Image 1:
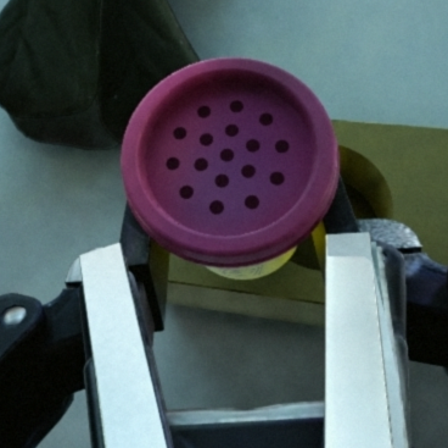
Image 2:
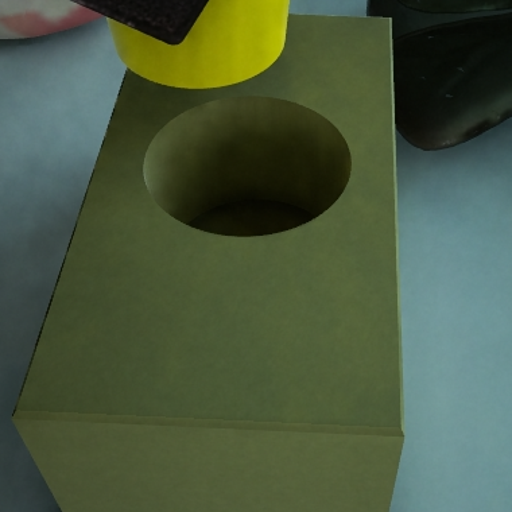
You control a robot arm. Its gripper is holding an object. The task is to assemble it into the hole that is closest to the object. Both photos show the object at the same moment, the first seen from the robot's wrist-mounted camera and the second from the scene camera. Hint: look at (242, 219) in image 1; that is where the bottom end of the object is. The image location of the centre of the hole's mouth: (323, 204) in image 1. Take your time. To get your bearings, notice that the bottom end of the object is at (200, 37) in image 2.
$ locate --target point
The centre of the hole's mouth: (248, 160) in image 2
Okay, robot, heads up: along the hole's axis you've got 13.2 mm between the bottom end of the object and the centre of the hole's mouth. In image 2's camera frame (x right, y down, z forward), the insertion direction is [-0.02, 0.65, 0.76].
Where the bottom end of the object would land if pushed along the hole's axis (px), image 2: (206, 87)
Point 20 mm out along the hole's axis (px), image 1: (326, 183)
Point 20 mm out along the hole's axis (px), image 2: (243, 81)
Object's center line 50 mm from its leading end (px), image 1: (227, 156)
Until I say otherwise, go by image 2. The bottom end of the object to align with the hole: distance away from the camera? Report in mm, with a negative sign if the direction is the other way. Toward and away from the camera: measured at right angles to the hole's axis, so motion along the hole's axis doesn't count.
-26
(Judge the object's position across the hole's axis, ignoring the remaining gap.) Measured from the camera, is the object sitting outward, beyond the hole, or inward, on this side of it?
Outward
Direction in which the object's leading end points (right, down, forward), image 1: [0.17, 0.43, 0.89]
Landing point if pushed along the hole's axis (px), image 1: (245, 231)
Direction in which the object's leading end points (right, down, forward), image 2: [-0.04, 0.64, 0.76]
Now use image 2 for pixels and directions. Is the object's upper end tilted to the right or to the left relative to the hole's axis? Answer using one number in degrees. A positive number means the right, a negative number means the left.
1
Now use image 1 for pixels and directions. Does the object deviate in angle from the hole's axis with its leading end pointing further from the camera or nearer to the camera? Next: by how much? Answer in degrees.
Nearer, 1 degree
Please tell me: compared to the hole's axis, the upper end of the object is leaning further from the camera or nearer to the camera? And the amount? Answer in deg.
Further, 1 degree
